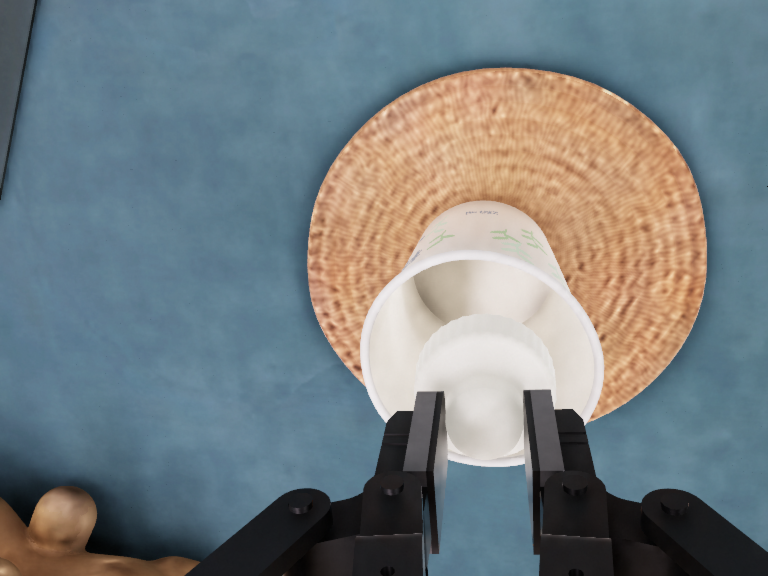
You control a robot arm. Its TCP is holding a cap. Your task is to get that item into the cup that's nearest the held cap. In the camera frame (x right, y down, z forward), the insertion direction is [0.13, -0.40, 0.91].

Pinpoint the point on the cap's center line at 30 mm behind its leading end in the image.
(484, 430)
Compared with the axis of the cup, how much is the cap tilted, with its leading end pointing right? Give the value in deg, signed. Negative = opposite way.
-0.8
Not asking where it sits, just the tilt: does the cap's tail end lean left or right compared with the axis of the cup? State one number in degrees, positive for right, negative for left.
+0.8
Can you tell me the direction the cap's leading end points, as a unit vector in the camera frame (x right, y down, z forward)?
[0.12, -0.34, 0.93]
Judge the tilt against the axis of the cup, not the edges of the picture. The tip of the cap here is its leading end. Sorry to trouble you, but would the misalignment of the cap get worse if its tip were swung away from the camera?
Yes
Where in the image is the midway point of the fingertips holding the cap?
(484, 436)
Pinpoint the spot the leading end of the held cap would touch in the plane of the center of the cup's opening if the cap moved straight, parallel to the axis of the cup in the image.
(485, 353)
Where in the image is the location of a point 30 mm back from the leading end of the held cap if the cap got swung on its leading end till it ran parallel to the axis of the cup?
(482, 436)
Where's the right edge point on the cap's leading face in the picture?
(554, 380)
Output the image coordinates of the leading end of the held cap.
(484, 377)
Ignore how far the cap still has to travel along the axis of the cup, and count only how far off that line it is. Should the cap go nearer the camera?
No
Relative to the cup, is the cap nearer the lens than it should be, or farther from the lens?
Nearer
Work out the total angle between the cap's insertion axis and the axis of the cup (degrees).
3.4 degrees
